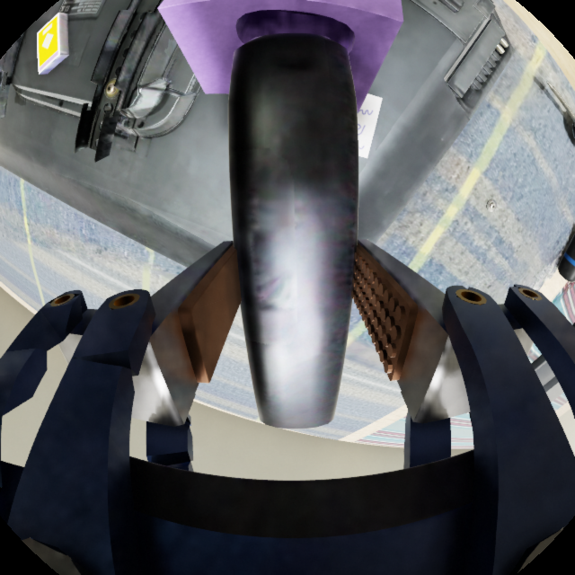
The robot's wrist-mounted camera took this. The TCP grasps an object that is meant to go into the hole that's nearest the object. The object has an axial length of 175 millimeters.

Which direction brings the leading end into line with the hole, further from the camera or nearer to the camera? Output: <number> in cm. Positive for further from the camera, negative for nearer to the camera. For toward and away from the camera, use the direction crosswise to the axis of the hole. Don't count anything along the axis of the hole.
0.0
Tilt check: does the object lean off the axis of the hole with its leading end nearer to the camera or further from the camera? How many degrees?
Nearer, 13 degrees
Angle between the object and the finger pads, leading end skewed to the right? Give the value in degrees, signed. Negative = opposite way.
0
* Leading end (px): (290, 44)
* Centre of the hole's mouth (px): (294, 34)
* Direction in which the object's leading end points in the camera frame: [-0.02, -0.93, -0.37]
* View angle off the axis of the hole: 40 degrees
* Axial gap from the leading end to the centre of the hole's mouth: 0.7 cm
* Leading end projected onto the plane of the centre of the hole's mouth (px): (293, 34)
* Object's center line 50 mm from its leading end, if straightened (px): (262, 151)
